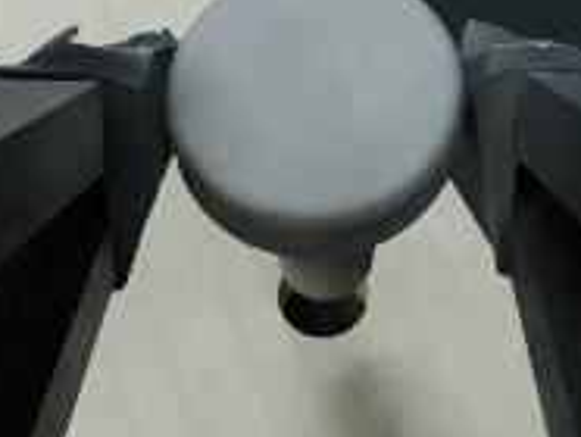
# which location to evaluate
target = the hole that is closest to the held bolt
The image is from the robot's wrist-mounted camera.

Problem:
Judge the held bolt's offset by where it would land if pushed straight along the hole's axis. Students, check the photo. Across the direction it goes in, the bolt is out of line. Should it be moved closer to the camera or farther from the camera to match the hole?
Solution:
Farther
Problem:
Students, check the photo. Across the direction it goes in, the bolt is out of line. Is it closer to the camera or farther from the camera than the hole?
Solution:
Closer
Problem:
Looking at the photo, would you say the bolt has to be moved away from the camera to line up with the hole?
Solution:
Yes
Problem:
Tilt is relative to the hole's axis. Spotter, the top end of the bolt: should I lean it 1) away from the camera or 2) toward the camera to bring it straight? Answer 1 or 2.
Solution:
1
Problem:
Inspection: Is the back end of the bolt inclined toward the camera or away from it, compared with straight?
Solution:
The back end is inclined 5° toward the camera.
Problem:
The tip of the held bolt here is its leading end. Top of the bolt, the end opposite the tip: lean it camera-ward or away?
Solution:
Away
